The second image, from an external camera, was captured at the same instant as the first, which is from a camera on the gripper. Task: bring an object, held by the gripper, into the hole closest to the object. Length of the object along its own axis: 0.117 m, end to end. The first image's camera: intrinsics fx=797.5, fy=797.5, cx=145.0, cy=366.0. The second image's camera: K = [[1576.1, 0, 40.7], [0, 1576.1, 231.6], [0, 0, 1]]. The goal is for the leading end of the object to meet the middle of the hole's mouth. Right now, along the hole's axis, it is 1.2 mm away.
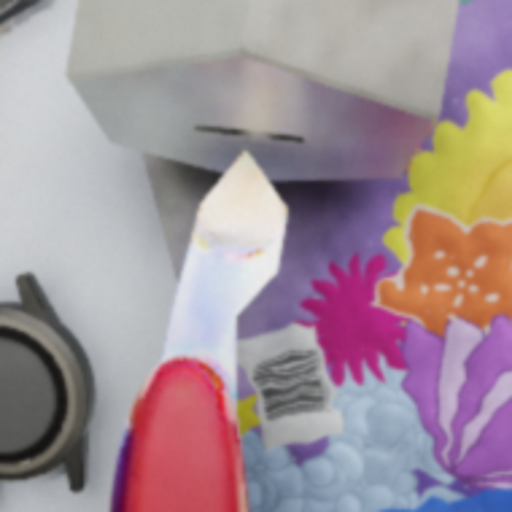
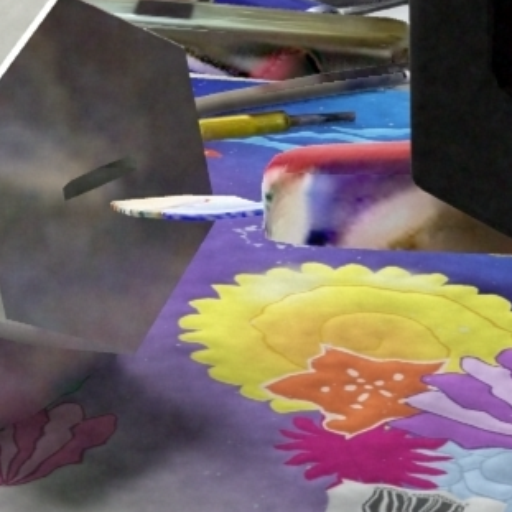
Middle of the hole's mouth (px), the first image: (248, 133)
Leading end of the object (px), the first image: (246, 150)
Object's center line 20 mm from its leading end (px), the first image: (234, 285)
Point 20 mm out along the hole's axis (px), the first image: (225, 272)
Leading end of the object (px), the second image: (111, 205)
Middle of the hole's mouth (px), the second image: (100, 176)
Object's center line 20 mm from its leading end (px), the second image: (227, 204)
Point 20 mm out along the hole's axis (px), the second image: (209, 174)
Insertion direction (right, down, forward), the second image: [-0.69, -0.01, 0.72]
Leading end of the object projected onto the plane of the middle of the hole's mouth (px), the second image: (105, 205)
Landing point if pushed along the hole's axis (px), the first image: (248, 142)
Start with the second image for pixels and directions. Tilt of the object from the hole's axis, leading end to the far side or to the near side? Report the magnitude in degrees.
4° to the near side
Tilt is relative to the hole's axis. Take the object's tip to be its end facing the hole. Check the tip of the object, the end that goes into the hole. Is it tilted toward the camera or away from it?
Toward the camera
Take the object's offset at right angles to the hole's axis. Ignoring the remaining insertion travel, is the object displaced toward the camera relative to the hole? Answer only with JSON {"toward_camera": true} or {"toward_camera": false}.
{"toward_camera": false}
